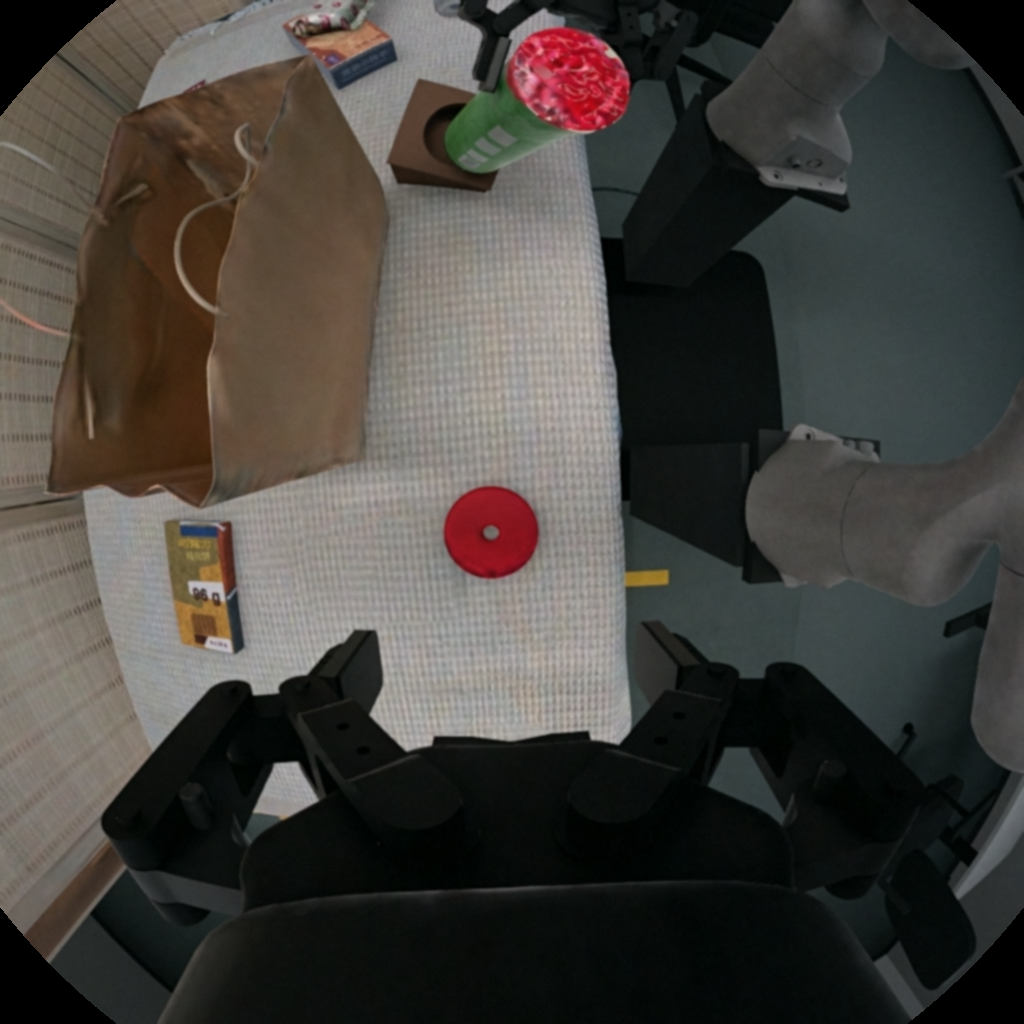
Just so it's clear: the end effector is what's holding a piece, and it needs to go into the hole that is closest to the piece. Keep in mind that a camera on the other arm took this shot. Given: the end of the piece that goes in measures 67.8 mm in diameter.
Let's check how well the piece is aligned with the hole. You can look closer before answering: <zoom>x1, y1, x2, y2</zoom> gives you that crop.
<zoom>380, 70, 610, 300</zoom>
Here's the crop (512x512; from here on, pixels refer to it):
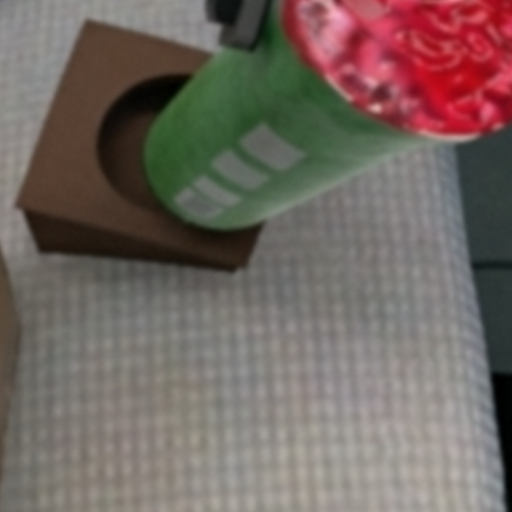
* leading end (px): (220, 161)
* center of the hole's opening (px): (177, 143)
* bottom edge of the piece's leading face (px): (223, 231)
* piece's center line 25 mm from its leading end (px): (235, 149)
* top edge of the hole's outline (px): (175, 72)
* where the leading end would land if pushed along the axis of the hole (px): (217, 163)
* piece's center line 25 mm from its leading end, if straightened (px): (226, 156)
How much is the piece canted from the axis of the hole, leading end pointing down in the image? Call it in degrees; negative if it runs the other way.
7
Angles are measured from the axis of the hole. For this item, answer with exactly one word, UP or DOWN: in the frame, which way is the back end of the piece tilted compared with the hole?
UP
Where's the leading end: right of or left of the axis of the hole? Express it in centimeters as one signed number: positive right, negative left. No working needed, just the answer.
1.70
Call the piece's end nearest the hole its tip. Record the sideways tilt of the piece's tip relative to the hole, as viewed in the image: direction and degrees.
Left, 8°
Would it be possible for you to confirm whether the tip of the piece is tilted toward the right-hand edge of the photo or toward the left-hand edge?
It is tilted toward the left-hand edge.
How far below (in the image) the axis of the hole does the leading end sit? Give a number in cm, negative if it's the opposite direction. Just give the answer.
1.00
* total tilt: 11 degrees
